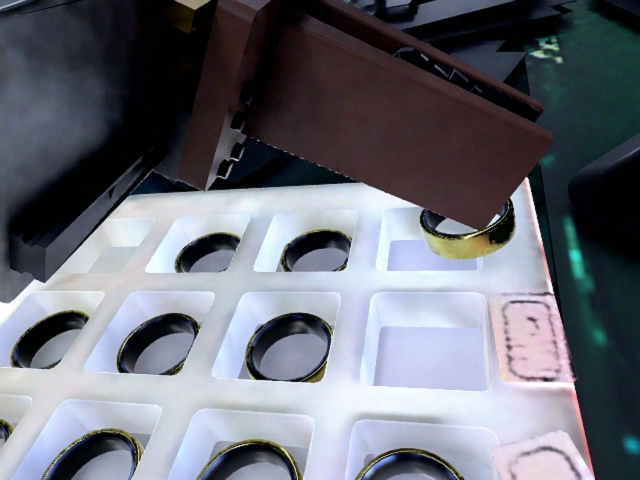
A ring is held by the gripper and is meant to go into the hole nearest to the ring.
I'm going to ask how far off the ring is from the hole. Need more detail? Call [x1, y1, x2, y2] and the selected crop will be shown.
[280, 40, 630, 390]
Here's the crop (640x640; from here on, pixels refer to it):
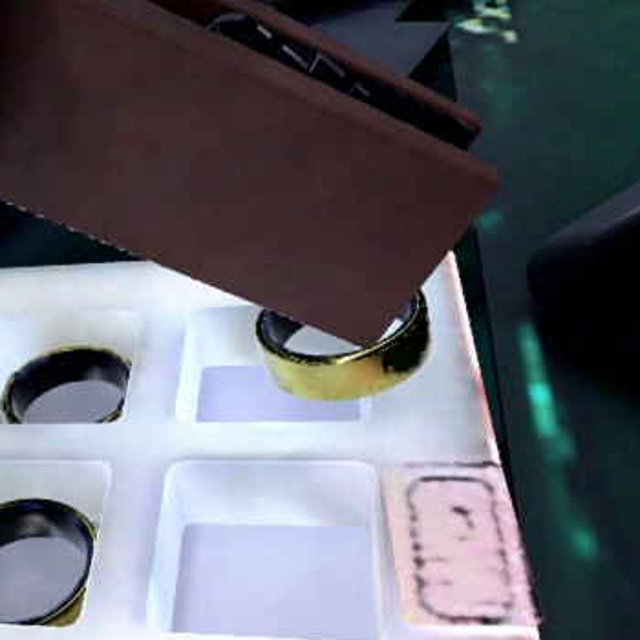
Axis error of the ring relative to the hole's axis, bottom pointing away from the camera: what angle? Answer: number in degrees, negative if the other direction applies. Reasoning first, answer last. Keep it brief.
If it were straight, the ring would be seen about 50° from end-on
It's seen about 54° from end-on
Its rear end leans 54 - 50 = 4° farther from the camera, so its bottom points closer to the camera
=> -4
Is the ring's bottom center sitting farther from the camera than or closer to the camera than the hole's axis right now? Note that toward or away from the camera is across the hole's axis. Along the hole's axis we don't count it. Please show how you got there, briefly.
Bottom at (345, 352), hole at (272, 359)
Gap along the axis ≈ 4.8 mm
Pushed straight in, it lands at (345, 377)
Its miss has a component of 20.2 px closer to the camera
Scale that way ≈ 4.33 px/mm
Offset = 20.2 / 4.33 = 4.7 mm
=> closer
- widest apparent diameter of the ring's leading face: 170 px
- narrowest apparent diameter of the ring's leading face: 95 px
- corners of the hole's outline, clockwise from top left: (191, 309), (360, 302), (370, 419), (175, 421)
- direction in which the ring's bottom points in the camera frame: [0.32, 0.79, 0.53]
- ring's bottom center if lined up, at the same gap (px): (271, 334)
